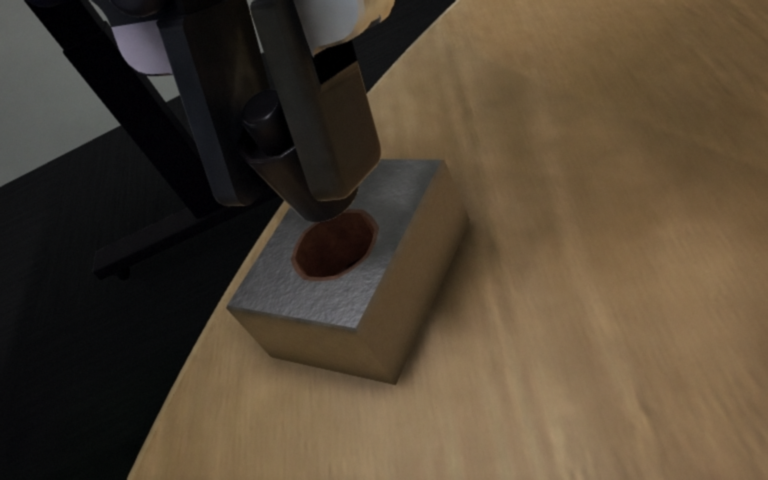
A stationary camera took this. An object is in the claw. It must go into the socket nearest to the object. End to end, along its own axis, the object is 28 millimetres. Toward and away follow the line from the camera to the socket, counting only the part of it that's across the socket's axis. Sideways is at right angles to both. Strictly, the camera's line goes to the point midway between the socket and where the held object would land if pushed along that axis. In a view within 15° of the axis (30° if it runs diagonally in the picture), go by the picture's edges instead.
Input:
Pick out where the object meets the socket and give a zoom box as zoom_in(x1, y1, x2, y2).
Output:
zoom_in(190, 10, 510, 330)
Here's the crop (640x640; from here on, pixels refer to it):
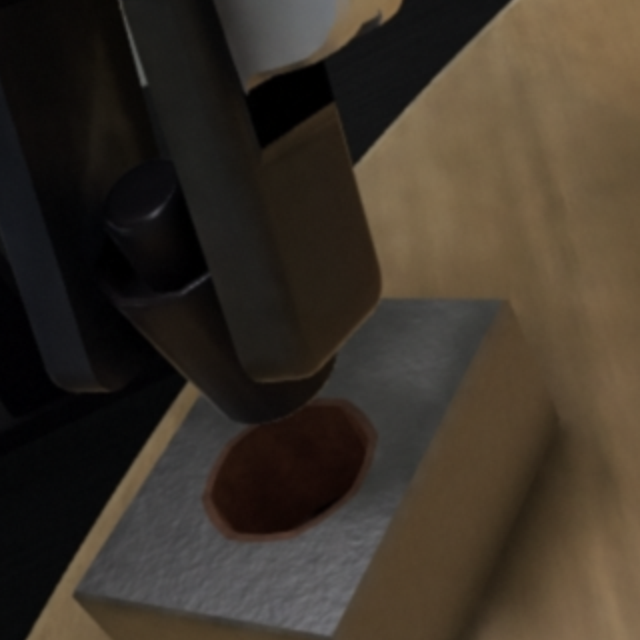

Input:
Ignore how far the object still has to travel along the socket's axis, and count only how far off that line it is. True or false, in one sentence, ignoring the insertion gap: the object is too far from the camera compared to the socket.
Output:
False, it is not too far from the camera.

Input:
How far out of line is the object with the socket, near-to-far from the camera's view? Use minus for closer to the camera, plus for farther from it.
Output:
-2.3 mm

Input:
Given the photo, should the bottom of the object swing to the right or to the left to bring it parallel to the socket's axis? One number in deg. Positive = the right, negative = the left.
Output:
-4.0

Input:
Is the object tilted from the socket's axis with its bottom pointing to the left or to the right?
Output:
right

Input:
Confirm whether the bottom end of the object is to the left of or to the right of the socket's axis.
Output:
right

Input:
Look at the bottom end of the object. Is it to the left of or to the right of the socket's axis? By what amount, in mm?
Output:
4.8 mm right

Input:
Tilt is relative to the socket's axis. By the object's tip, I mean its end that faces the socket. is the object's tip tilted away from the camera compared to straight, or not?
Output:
yes

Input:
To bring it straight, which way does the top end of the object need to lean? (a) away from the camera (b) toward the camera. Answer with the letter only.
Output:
a

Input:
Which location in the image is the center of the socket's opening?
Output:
(288, 467)

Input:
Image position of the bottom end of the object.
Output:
(274, 366)

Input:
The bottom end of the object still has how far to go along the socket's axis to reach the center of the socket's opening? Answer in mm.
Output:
15.2 mm

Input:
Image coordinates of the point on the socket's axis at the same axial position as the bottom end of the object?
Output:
(231, 379)

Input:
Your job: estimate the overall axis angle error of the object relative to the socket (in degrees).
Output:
8.6
